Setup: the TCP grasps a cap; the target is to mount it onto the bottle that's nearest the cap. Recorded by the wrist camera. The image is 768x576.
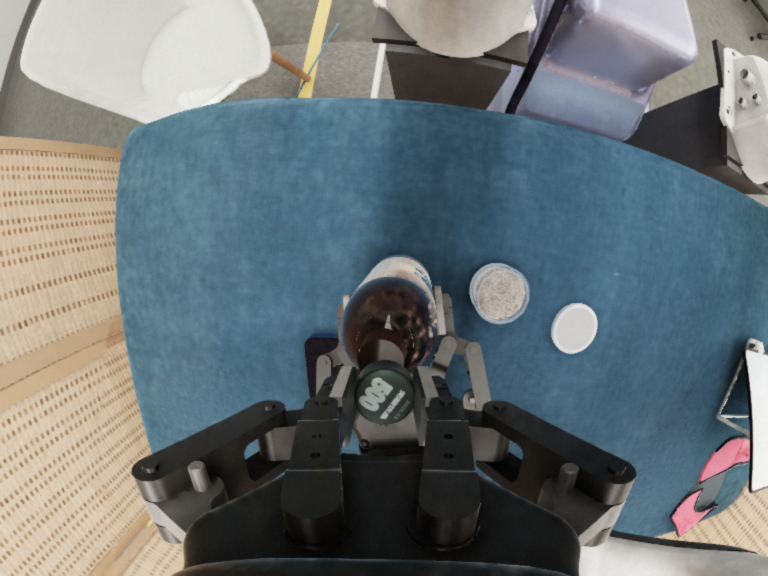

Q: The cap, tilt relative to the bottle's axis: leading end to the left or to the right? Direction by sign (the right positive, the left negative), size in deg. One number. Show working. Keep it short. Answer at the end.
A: Leading end at (384,386)
10 mm back along its center line: (384,394)
If it were straight, that would be at (382,396)
The difference has a component of 1.2 px to the right
At about 2.15 px/mm, that's 1.2 / 2.15 = 0.6 mm
Its tail end leans asin(0.6 / 10) = 3° that way, so its leading end points to the left
=> -3
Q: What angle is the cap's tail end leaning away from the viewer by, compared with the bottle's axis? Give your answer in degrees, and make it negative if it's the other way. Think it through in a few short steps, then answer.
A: If it were straight, the cap would be seen about 30° from end-on
It's seen about 20° from end-on
Its tail end leans 30 - 20 = 10° toward the viewer, so its leading end points away from the viewer
=> -10
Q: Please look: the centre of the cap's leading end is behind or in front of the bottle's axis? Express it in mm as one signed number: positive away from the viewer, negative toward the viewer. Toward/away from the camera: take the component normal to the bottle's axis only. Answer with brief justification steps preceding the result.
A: Leading end at (384,386), bottle at (380,361)
Gap along the axis ≈ 9.1 mm
Pushed straight on, it lands at (386,378)
Its miss has a component of 15.2 px away from the viewer
Scale that way ≈ 1.72 px/mm
Offset = 15.2 / 1.72 = 8.8 mm
=> 8.8
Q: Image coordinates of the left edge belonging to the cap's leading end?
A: (357,380)
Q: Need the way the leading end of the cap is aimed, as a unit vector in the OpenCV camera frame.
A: [0.01, -0.05, 1.00]
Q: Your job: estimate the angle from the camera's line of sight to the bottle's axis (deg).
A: 26°
